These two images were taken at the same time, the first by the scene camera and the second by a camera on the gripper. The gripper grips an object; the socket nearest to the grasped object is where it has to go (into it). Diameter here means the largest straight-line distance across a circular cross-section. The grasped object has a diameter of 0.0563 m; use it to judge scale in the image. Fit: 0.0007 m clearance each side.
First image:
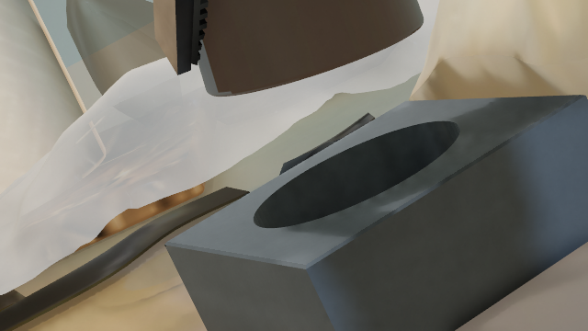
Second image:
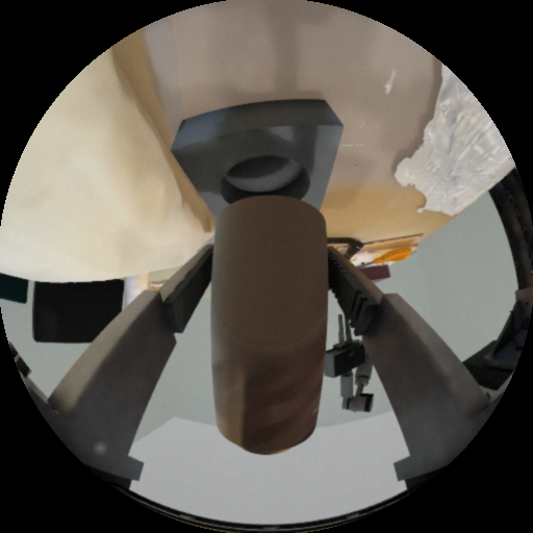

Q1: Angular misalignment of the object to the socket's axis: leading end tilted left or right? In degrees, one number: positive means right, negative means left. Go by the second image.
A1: 7
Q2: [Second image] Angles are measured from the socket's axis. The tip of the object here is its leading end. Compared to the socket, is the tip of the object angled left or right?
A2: Right.
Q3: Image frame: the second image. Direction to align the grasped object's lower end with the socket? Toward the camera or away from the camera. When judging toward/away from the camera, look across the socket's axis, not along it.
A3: away
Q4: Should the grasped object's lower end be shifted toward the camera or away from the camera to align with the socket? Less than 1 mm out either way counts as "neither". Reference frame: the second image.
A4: away
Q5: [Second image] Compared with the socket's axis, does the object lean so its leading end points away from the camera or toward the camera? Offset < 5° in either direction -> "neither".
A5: neither
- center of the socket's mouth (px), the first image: (355, 173)
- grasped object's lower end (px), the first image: (316, 59)
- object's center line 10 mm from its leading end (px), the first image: (303, 21)
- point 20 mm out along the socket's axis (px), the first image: (323, 103)
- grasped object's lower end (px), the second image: (270, 226)
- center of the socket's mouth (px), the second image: (265, 188)
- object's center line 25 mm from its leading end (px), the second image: (270, 273)
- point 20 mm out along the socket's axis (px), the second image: (268, 215)
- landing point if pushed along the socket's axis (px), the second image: (265, 180)
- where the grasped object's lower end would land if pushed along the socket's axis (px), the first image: (369, 175)
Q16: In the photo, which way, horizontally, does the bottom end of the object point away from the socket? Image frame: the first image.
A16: Left
